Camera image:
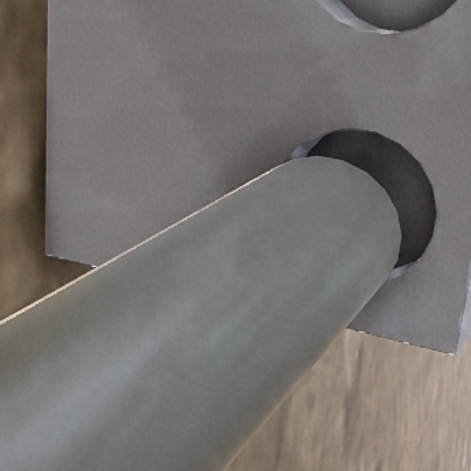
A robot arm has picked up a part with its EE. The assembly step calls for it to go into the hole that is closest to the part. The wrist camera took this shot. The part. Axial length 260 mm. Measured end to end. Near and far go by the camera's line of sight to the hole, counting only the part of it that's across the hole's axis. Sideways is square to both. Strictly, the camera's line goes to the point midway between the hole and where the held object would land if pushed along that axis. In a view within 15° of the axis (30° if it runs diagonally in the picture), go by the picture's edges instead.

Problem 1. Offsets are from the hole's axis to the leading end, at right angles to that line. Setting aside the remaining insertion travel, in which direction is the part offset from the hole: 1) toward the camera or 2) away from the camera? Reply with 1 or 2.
2

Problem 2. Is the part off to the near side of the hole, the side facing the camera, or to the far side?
far

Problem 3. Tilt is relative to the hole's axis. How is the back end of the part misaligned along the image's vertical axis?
Tilted down

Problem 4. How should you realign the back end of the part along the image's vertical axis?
Tilt it up

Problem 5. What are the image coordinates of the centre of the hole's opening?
[351, 209]

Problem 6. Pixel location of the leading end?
[322, 230]

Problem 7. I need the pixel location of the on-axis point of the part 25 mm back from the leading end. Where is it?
[266, 276]

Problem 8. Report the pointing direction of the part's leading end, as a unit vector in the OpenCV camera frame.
[0.38, -0.35, 0.86]

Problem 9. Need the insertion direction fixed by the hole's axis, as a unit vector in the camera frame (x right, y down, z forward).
[0.41, -0.30, 0.86]

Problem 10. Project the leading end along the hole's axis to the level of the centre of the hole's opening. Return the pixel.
[325, 228]

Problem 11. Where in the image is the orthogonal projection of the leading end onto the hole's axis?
[348, 211]
